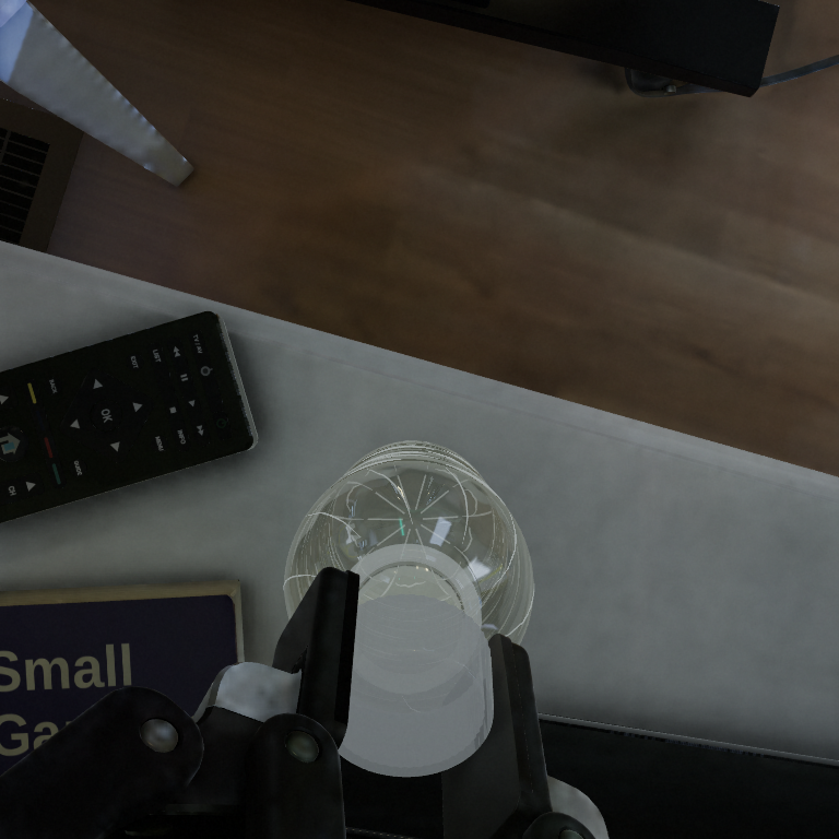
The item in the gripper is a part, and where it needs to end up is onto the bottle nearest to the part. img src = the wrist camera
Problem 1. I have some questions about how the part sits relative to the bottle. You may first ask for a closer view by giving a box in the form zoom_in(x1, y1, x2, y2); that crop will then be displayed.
zoom_in(230, 510, 530, 810)
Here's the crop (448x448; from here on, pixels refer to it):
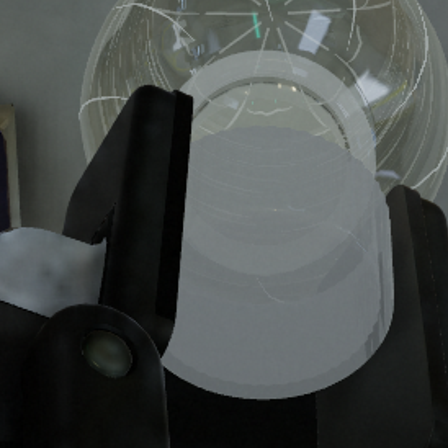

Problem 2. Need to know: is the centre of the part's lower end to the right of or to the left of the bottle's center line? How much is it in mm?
0.4 mm right

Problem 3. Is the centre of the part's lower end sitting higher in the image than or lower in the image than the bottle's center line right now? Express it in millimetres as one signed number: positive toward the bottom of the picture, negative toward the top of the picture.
-2.0

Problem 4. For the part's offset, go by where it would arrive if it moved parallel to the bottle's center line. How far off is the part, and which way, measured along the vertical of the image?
2.0 mm toward the top

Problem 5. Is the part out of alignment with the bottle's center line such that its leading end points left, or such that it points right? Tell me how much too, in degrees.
0 degrees

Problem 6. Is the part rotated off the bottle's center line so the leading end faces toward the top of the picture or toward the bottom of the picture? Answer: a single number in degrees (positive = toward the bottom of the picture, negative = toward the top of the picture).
-28

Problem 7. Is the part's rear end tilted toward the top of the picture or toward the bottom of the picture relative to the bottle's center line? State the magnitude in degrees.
28 degrees down

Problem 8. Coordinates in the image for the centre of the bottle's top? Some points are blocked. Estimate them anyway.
(262, 186)

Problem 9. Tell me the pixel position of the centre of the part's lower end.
(263, 223)

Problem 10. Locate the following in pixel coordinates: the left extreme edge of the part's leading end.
(137, 223)

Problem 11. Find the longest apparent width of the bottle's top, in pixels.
181

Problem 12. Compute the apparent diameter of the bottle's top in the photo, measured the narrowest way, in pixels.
177

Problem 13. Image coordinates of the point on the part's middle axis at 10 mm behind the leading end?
(261, 287)

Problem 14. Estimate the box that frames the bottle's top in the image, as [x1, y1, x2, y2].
[173, 97, 352, 275]

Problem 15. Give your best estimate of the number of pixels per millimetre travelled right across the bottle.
7.5

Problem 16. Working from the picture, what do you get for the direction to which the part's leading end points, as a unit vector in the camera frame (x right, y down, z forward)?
[0.01, -0.48, 0.88]

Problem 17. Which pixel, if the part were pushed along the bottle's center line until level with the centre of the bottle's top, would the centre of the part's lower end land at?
(266, 171)

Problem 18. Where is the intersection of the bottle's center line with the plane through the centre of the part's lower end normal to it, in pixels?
(259, 240)
